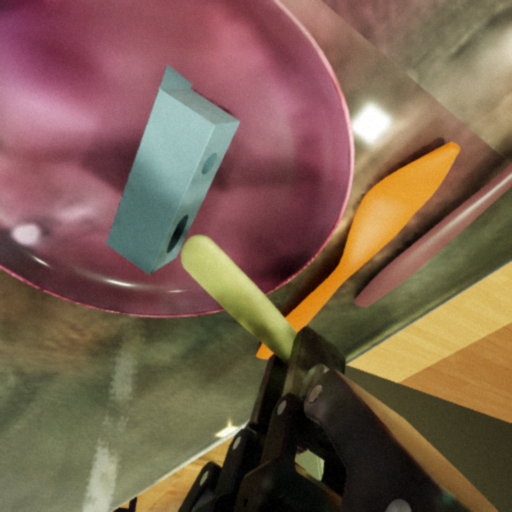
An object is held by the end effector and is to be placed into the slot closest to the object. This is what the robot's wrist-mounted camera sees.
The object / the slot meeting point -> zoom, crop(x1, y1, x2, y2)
crop(100, 200, 320, 420)
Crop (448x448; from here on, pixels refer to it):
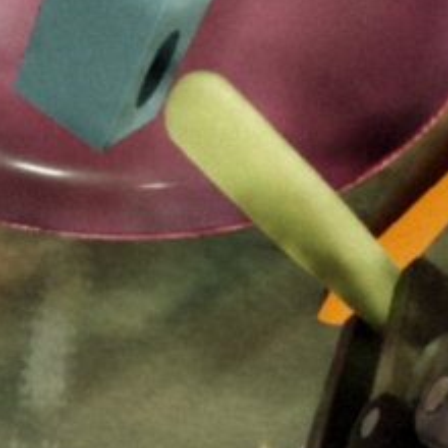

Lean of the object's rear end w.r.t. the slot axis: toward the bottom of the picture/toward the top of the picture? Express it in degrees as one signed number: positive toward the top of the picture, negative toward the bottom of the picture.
-10

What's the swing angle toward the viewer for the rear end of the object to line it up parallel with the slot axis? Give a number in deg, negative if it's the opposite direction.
-2

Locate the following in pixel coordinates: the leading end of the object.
x=174, y=85

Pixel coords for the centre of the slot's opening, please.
x=157, y=69

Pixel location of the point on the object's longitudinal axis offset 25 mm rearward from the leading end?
x=254, y=167

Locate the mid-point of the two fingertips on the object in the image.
x=419, y=312

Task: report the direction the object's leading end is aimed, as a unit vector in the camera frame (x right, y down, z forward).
[-0.70, -0.69, 0.16]

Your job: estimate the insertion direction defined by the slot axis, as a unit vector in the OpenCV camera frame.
[-0.81, -0.57, 0.11]

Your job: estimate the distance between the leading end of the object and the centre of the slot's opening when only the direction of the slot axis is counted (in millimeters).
4.5 mm

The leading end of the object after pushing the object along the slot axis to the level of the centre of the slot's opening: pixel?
x=158, y=74
